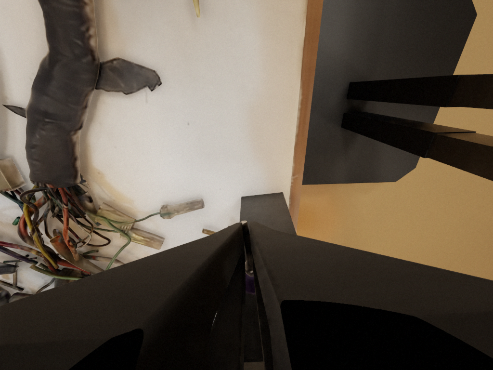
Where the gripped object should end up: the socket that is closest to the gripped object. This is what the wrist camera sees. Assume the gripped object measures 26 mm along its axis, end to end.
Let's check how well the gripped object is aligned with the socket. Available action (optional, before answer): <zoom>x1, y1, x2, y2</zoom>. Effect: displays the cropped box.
<zoom>180, 200, 300, 320</zoom>
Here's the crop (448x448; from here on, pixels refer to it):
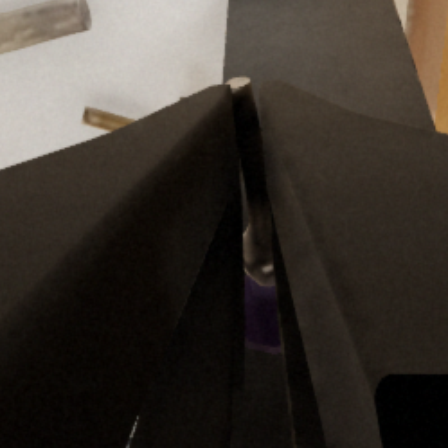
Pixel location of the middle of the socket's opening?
(274, 307)
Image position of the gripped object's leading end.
(269, 276)
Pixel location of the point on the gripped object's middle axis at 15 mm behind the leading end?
(250, 169)
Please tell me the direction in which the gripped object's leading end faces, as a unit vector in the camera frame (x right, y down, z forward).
[0.17, 0.96, 0.20]
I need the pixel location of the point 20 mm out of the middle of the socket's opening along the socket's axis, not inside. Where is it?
(253, 190)
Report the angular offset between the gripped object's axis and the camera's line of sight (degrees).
53
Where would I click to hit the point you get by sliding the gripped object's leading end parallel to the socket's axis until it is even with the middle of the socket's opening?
(272, 293)
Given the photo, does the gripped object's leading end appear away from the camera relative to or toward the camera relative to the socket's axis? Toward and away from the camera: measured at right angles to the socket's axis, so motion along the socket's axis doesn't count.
Away
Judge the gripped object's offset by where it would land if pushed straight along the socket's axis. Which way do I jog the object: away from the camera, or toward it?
toward
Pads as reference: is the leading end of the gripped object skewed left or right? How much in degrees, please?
5° right
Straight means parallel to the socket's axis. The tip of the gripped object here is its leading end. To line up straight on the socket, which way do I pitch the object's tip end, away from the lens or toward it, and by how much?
Away from the lens, 15°
